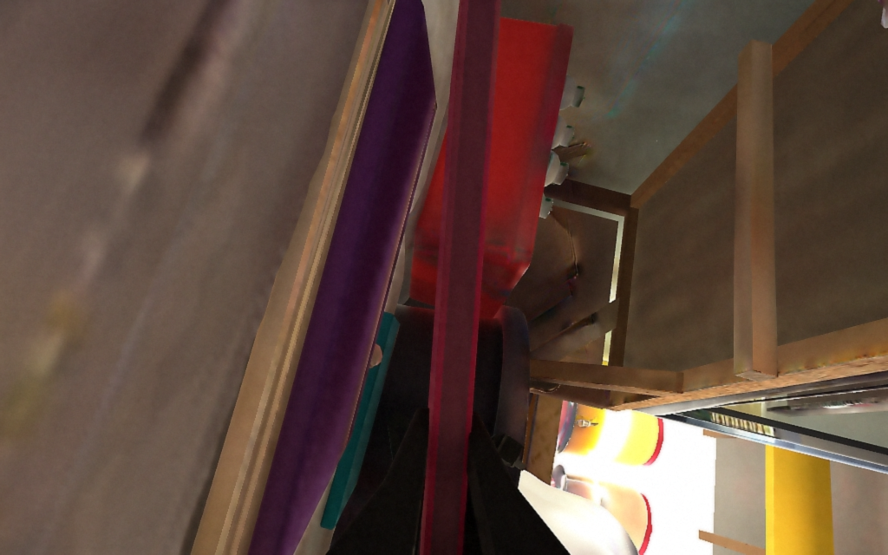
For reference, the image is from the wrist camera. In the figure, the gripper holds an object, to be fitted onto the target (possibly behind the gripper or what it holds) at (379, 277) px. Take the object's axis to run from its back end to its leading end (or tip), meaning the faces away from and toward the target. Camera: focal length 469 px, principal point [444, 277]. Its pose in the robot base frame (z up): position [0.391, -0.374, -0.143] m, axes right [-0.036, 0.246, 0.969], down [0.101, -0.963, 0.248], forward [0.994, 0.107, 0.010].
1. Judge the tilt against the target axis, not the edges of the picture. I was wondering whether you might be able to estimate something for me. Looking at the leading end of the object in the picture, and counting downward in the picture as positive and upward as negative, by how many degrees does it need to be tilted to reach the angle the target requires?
-10°

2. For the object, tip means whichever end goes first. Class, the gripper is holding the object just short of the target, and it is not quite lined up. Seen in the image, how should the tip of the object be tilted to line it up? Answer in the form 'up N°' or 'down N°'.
up 10°

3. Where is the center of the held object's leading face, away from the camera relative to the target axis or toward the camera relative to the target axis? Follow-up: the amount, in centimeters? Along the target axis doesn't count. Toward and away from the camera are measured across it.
Can't tell exactly from this view: somewhere between 3.9 cm toward and 2.3 cm toward. I'd look again from closer, or from another side.

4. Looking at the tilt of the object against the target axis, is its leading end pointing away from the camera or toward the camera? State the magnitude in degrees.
1 degree toward

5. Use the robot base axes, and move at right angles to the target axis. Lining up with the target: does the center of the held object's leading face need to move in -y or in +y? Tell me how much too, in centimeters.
0.2 cm +y

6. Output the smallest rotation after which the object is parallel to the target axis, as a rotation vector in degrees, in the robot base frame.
[10, 0, 0]

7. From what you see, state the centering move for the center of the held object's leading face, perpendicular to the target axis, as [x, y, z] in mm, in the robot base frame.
[32.0, 2.4, 0.0]

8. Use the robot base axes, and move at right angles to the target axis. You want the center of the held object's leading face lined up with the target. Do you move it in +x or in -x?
+x

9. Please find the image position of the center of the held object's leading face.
[437, 292]

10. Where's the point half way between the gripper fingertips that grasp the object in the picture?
[445, 424]

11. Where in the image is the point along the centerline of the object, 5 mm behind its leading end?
[450, 293]

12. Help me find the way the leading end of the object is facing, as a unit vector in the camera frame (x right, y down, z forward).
[-1.00, -0.07, -0.02]

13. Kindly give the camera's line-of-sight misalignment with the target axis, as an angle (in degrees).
83

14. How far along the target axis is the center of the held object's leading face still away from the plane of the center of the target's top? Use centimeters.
2.8 cm

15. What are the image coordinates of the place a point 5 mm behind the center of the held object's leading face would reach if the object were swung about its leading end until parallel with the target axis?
[449, 295]

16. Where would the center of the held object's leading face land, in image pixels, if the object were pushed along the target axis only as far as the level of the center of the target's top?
[369, 275]

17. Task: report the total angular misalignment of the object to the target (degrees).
10
